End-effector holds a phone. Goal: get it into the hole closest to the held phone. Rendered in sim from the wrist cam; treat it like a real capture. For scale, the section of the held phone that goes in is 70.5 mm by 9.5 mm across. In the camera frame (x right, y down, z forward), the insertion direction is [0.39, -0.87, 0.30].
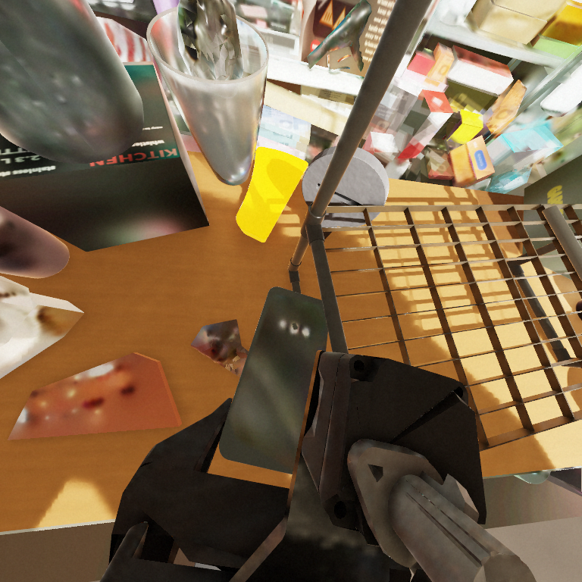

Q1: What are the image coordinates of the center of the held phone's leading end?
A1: (300, 295)
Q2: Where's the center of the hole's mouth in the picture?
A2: (340, 197)
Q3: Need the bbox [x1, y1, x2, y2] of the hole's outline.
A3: [315, 182, 365, 211]
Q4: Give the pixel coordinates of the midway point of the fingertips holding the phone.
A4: (274, 415)
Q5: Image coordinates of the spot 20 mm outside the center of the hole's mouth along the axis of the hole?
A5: (335, 208)
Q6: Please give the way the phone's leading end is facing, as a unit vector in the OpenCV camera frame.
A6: [0.21, -0.81, 0.55]
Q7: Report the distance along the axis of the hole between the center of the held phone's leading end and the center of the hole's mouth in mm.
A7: 151 mm
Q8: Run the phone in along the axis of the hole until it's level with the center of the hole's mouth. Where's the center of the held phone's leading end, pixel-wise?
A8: (342, 198)
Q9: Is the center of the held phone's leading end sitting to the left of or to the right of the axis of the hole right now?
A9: Right
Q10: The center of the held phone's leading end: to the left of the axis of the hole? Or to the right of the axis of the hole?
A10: Right
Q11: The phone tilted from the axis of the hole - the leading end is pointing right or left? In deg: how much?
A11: 9° left
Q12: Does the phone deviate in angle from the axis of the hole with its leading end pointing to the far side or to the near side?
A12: Far side
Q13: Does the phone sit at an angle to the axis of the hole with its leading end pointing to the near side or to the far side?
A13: Far side
